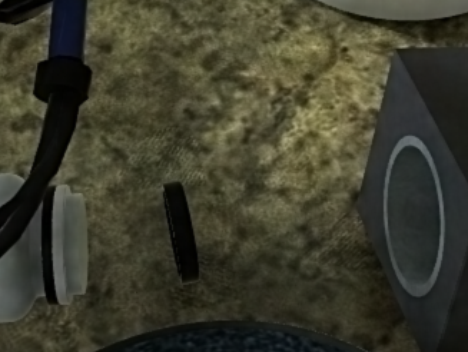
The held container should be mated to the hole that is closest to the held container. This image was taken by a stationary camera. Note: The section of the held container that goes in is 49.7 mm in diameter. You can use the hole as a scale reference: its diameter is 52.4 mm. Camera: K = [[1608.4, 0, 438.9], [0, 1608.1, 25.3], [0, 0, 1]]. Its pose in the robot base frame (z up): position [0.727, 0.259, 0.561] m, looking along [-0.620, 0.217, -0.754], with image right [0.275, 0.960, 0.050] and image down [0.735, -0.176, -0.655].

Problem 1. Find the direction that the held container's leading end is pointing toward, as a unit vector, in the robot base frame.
[0.17, 0.99, -0.02]

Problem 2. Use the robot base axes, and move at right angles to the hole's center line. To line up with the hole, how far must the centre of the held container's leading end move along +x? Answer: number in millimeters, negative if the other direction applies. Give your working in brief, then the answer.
Move toward the bottom of the picture ≈ -2.4 mm, along [0.82, -0.14, -0.56]
Move to the far side ≈ 1.4 mm, along [-0.57, -0.20, -0.79]
x: -2.4 × 0.82 + 1.4 × -0.57 = -2.8 mm
Final answer: -2.8

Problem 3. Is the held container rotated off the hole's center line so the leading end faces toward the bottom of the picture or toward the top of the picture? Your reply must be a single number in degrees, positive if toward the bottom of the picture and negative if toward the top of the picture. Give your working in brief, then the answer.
Leading end at [83, 243]
20 mm back along its center line: [22, 246]
If it were straight, that would be at [23, 247]
The difference has a component of 0.8 px toward the top of the picture
At about 2.99 px/mm, that's 0.8 / 2.99 = 0.3 mm
Its tail end leans asin(0.3 / 20) = 1° that way, so its leading end points toward the bottom of the picture
Final answer: +1

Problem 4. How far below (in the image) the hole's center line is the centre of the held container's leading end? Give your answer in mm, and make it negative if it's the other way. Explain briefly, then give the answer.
Leading end at [83, 243], hole at [412, 215]
Gap along the axis ≈ 122.0 mm
Pushed straight in, it lands at [414, 222]
Its miss has a component of 6.5 px toward the bottom of the picture
Scale that way ≈ 2.71 px/mm
Offset = 6.5 / 2.71 = 2.4 mm
Final answer: +2.4

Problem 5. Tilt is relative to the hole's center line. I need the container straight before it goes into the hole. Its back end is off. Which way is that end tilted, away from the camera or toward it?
Away from the camera.

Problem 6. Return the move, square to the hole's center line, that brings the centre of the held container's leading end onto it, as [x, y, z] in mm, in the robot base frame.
[-2.8, 0.0, 0.2]

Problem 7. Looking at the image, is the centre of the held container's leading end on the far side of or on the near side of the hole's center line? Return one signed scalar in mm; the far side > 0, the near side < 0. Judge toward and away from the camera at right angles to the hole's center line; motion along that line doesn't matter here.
-1.4

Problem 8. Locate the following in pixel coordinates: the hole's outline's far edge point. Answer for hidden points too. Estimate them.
[387, 217]

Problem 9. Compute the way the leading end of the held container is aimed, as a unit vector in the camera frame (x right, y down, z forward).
[0.99, -0.04, 0.12]

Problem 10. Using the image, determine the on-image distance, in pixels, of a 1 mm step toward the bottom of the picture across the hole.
2.7

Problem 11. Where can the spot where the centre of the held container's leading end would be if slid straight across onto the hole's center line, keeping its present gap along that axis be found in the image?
[82, 236]
